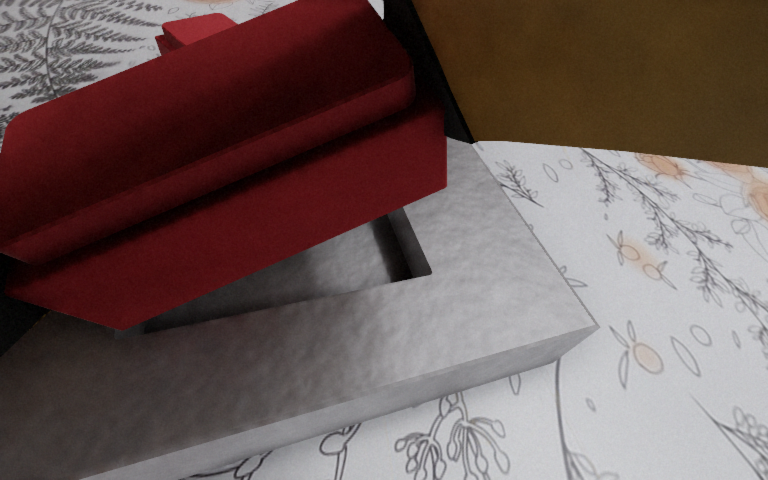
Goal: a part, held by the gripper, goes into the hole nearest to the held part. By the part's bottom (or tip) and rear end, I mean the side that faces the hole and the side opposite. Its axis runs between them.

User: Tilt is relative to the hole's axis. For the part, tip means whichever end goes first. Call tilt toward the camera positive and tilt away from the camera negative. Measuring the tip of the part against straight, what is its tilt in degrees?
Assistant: -6°
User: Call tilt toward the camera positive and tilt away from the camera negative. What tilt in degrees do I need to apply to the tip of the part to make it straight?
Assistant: +6°
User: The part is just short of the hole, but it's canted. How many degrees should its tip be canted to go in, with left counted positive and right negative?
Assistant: +18°
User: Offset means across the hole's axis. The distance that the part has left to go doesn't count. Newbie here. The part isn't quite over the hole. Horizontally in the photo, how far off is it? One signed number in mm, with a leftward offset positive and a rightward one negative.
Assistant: +0.9 mm
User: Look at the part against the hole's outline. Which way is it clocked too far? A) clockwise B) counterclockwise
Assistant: B
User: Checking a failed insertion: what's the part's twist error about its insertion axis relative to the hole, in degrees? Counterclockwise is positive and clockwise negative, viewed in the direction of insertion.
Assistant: 5°
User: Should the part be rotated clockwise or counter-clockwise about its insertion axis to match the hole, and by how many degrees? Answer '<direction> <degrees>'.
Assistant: clockwise 5
